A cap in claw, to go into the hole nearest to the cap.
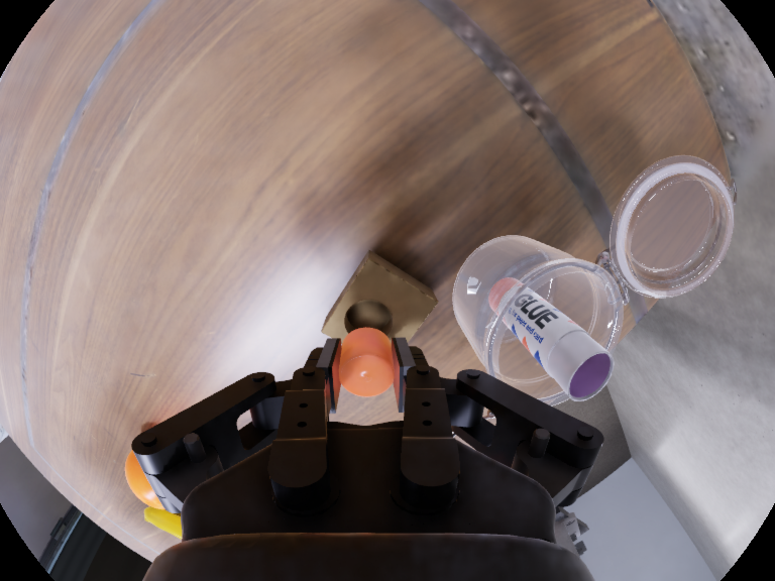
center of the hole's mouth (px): [368, 322]
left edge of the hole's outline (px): [344, 321]
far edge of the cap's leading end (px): [366, 369]
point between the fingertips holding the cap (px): [366, 360]
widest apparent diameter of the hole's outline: 48 px
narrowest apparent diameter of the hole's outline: 43 px
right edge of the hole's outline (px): [392, 322]
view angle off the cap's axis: 31.7 deg
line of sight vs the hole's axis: 25.3 deg
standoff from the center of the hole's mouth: 18 mm
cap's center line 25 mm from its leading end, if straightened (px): [365, 376]
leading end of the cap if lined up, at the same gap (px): [368, 336]
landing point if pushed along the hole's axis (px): [367, 334]

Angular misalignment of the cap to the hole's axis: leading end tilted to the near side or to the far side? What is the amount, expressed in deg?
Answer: near side, 1.3 deg

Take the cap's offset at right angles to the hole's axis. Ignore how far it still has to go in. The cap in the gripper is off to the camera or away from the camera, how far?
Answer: Away from the camera, 8 mm.

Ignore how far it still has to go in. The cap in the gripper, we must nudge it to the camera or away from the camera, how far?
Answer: To the camera, 8 mm.
